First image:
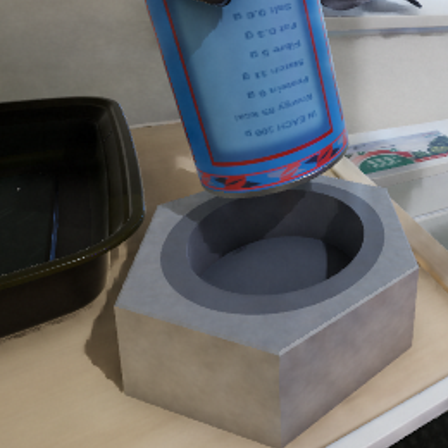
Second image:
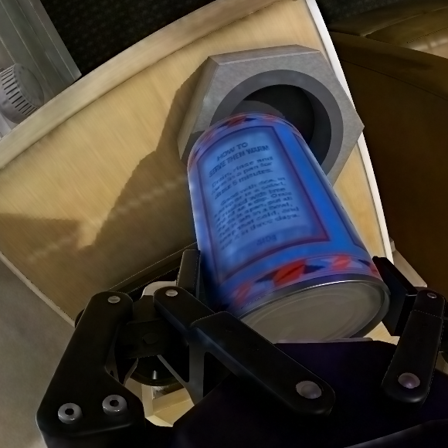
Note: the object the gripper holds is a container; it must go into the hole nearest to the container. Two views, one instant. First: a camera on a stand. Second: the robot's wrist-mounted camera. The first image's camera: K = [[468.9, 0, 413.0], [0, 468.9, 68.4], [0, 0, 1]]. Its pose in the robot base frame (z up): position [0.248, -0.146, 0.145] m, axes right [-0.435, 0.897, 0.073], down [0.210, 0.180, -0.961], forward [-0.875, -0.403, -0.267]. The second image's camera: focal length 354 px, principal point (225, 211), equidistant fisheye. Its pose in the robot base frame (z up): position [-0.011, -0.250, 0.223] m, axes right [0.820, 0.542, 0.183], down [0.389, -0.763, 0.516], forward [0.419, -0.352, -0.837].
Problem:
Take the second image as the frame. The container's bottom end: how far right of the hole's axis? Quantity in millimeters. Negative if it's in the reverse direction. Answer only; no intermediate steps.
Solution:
-28
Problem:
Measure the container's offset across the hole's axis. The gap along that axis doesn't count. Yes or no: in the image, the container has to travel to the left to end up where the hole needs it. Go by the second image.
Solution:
No
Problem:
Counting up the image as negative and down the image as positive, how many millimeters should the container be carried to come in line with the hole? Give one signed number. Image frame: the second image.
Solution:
-5 mm
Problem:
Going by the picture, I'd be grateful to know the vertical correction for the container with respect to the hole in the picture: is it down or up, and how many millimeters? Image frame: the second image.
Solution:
Up, 5 mm
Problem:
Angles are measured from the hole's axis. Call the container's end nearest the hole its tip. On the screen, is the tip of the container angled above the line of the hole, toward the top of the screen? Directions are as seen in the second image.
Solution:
Yes
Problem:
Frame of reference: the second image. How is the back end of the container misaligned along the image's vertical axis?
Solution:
Tilted down
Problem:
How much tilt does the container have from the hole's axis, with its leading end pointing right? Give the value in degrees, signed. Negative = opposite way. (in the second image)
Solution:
0.8
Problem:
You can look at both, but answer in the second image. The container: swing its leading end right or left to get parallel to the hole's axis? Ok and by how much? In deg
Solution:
left, 0.8°
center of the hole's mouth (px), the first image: (279, 233)
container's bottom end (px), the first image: (277, 158)
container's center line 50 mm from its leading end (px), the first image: (253, 65)
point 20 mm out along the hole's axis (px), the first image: (279, 195)
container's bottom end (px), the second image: (247, 164)
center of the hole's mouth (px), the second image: (279, 141)
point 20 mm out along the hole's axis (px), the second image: (289, 152)
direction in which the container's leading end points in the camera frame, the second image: [-0.17, -0.69, 0.70]
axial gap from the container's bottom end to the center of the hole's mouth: 25 mm
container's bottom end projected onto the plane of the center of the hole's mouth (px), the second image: (239, 149)
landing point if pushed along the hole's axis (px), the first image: (277, 201)
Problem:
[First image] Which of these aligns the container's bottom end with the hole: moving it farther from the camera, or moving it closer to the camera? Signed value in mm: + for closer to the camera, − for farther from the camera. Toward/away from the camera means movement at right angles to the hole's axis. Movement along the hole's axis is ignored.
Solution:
28
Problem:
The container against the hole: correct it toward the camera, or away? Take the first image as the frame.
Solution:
toward the camera
